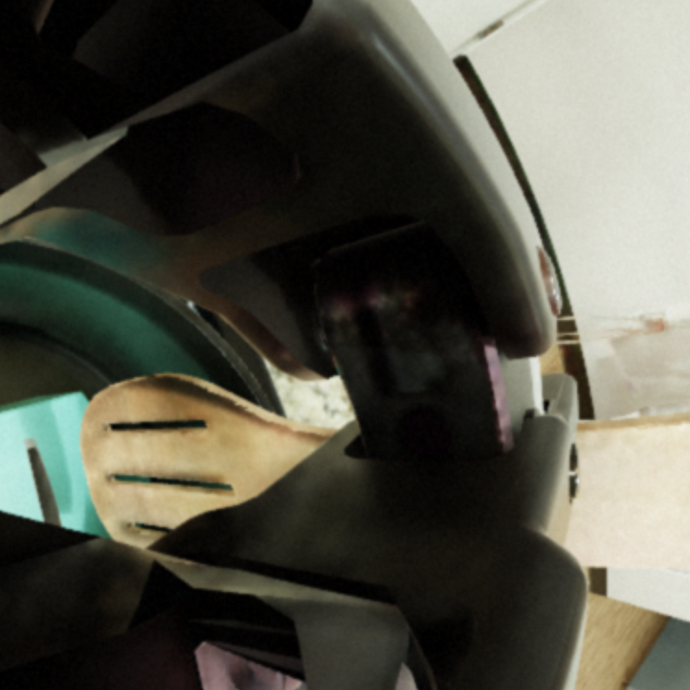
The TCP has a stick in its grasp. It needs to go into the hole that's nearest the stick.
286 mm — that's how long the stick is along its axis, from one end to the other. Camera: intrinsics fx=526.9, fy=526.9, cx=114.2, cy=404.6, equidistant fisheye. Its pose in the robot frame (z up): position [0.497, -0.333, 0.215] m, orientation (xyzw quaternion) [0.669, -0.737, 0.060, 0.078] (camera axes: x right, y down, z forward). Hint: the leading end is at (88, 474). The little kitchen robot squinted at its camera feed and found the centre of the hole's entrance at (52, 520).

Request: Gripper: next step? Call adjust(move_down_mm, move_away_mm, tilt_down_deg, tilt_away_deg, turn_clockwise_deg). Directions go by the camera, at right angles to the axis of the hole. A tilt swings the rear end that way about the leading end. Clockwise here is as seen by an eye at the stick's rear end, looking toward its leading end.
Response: adjust(17.5, -2.5, 1, 0, 0)

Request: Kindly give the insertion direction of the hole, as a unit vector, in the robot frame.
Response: [-0.01, 0.44, -0.90]

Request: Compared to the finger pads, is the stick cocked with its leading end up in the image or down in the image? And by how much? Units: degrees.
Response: 0°

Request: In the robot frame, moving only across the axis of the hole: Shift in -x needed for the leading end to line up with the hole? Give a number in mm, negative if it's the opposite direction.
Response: 15.5

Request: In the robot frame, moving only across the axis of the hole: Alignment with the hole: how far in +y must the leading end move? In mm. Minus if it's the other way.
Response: 7.6

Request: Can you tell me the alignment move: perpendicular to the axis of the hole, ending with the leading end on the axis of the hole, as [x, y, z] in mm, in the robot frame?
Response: [-15.5, 7.6, 3.9]
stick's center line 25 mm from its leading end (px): (136, 478)
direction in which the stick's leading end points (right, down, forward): [-0.60, 0.06, 0.80]
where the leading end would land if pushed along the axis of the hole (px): (68, 472)
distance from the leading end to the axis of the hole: 17.7 mm
